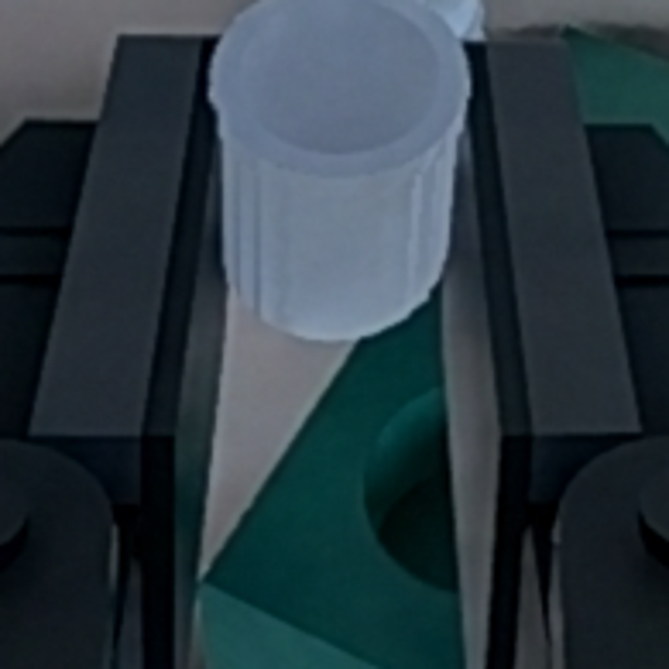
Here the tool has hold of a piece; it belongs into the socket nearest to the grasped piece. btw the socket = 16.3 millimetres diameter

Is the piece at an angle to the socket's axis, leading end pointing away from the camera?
Yes

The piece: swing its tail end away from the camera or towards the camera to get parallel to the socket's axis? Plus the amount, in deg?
2 degrees away
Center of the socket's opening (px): [483, 482]
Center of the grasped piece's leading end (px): [334, 256]
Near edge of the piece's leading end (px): [334, 354]
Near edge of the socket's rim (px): [490, 595]
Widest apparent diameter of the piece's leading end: 226 px
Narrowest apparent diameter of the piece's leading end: 188 px
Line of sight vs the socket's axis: 33 degrees
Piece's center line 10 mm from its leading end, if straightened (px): [326, 148]
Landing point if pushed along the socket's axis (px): [349, 483]
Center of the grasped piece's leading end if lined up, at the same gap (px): [480, 254]
